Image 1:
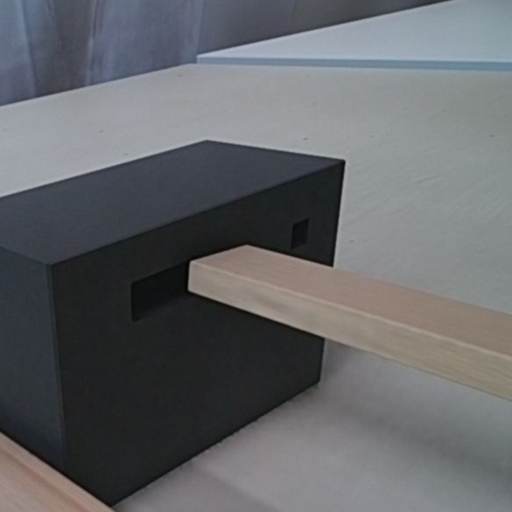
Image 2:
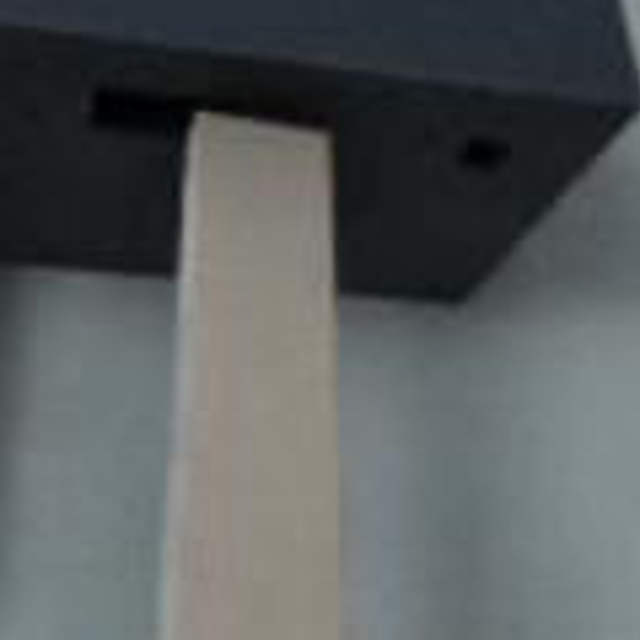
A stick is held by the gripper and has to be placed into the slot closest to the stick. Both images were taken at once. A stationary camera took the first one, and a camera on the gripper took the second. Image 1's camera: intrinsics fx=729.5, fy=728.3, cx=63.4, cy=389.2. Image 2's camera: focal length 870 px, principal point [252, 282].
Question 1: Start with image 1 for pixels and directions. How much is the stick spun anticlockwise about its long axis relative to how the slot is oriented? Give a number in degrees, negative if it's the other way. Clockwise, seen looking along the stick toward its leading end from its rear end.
-4
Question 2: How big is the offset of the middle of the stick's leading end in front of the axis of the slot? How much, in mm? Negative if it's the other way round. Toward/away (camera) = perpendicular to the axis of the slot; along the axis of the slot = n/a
-9.6
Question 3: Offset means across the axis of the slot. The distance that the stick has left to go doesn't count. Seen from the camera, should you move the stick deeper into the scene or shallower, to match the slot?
Shallower
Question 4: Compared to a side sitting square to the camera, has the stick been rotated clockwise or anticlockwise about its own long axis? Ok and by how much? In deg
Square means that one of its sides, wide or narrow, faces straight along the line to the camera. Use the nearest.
anticlockwise, 22°
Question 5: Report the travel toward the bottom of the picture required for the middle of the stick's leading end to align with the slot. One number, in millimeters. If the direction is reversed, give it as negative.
+7.2
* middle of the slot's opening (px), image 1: [166, 289]
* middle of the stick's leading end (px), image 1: [217, 267]
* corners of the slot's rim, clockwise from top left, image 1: [130, 283], [200, 255], [199, 295], [131, 324]
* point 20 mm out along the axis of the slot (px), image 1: [248, 318]
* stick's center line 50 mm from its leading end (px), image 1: [470, 342]
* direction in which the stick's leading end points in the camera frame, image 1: [-0.62, -0.35, 0.70]
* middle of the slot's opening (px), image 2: [164, 116]
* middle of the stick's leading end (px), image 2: [258, 135]
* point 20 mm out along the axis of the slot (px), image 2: [154, 253]
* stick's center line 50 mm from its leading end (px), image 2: [252, 540]
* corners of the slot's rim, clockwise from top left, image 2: [88, 85], [244, 104], [233, 144], [87, 128]
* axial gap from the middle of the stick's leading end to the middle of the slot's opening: 2.6 mm
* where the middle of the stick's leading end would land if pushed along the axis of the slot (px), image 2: [259, 119]
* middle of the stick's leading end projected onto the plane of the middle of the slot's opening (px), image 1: [207, 264]
